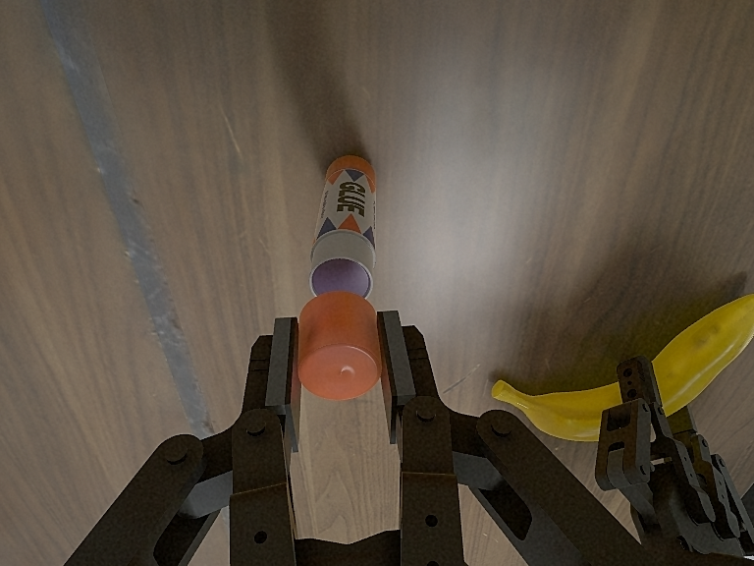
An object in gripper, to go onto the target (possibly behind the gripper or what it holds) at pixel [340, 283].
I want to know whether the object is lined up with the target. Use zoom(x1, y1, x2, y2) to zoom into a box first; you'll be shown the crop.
zoom(260, 220, 440, 400)
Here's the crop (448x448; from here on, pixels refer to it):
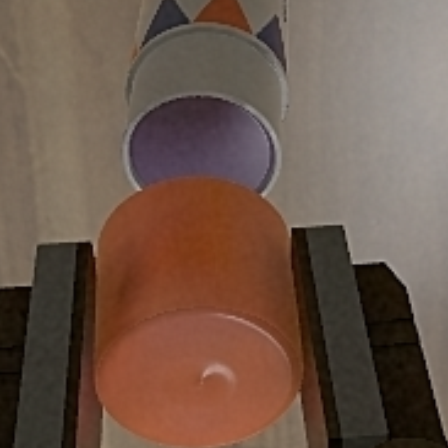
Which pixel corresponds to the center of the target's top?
(201, 158)
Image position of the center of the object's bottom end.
(194, 252)
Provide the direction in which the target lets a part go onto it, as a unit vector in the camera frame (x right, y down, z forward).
[0.00, -0.59, 0.81]
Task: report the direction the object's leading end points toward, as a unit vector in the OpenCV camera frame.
[-0.09, -0.59, 0.80]
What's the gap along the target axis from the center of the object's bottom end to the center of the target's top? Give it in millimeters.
21.8 mm
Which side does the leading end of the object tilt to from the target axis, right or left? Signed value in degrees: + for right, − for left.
-5
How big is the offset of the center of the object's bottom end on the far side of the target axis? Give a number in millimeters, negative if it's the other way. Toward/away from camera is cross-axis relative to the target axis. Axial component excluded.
0.4
